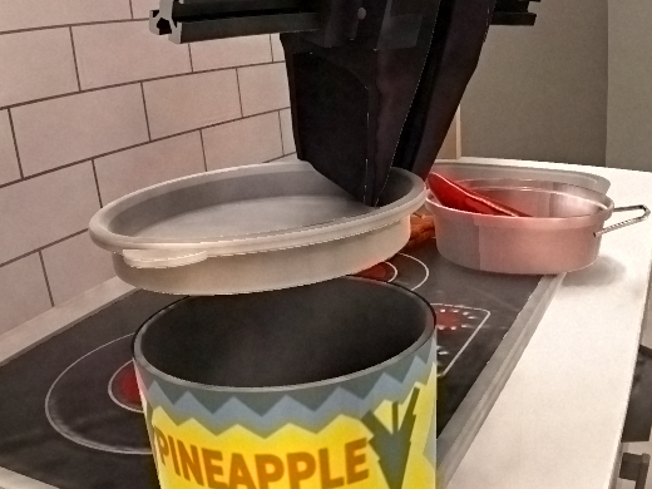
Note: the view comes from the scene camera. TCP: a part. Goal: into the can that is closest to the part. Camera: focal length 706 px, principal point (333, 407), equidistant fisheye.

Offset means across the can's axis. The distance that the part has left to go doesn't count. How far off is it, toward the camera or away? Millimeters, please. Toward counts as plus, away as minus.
+1.1 mm

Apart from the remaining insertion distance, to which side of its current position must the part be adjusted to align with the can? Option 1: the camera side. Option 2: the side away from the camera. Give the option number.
2

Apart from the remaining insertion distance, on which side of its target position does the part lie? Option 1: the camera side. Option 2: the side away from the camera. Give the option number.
1

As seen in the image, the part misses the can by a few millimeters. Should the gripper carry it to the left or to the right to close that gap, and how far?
To the right, 2.7 mm

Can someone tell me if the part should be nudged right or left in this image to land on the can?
It should be nudged right.
